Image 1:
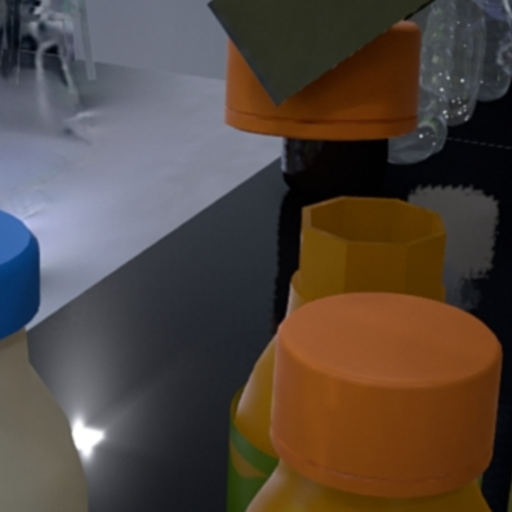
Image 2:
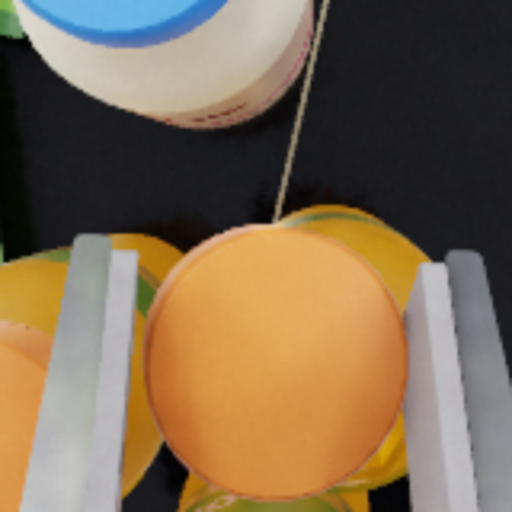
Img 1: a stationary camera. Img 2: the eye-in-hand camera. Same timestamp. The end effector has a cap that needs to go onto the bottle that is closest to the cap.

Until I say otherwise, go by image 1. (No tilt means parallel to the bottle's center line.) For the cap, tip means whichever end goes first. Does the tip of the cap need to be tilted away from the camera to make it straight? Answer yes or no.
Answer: yes
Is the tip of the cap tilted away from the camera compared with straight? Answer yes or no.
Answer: no
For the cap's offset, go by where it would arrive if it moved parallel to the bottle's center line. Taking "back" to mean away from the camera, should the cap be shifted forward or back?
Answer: back
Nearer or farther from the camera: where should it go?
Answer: farther
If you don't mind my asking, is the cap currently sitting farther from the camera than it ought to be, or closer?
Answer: closer
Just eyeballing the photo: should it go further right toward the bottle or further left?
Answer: It should go further right.
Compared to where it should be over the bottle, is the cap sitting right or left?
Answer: left
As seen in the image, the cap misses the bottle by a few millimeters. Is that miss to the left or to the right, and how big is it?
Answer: To the left, 10 mm
